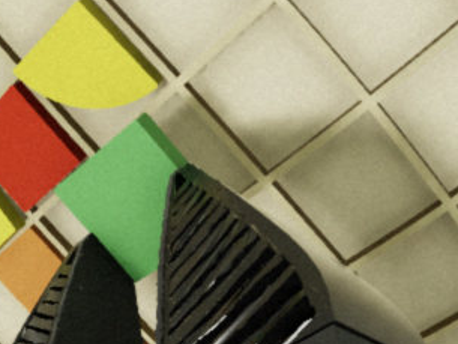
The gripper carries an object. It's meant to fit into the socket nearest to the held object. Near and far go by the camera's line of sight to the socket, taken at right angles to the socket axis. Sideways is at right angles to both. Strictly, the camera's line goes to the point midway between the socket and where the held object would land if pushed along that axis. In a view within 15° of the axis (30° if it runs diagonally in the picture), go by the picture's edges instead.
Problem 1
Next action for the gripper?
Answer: Twist the object 2° counterclockwise, as seen from its rear end. Move the object 2 mm right and 2 mm away from the camera. Then slide it straight in.

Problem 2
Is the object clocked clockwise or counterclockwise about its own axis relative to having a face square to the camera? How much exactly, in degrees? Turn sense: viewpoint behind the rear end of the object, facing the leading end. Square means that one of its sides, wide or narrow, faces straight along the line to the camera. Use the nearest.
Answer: clockwise, 11°

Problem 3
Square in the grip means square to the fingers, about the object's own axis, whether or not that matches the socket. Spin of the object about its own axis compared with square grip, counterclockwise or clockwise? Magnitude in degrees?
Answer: 0°
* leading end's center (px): [143, 197]
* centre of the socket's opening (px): [176, 170]
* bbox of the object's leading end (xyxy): [63, 110, 232, 271]
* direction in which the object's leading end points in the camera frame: [0.34, -0.33, 0.88]
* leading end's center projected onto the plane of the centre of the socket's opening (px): [175, 158]
